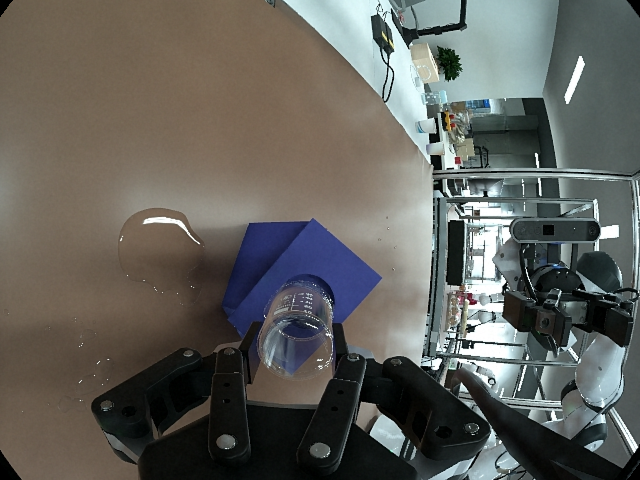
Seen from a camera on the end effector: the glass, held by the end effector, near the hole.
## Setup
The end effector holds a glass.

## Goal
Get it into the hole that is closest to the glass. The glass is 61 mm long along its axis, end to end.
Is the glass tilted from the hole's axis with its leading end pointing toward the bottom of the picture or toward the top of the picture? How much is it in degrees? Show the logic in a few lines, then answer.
Leading end at (298, 311)
50 mm back along its center line: (292, 343)
If it were straight, that would be at (286, 332)
The difference has a component of 10.9 px toward the bottom of the picture
At about 1.63 px/mm, that's 10.9 / 1.63 = 6.7 mm
Its tail end leans asin(6.7 / 50) = 8° that way, so its leading end points toward the top of the picture
Answer: Up, 8°

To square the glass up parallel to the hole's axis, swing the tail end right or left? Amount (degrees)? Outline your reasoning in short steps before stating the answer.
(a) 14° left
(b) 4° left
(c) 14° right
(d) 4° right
Leading end at (298, 311)
50 mm back along its center line: (292, 343)
If it were straight, that would be at (286, 332)
The difference has a component of 6.2 px right
At about 1.74 px/mm, that's 6.2 / 1.74 = 3.6 mm
Its tail end leans asin(3.6 / 50) = 4° that way, so its leading end points left
Answer: b
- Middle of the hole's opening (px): (303, 301)
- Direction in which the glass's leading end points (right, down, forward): [-0.01, -0.12, 0.99]

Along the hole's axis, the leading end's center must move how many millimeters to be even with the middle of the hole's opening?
Can't tell exactly from nearly end-on: about 23 to 47 mm. A look from the side would help.
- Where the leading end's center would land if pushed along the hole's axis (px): (303, 301)
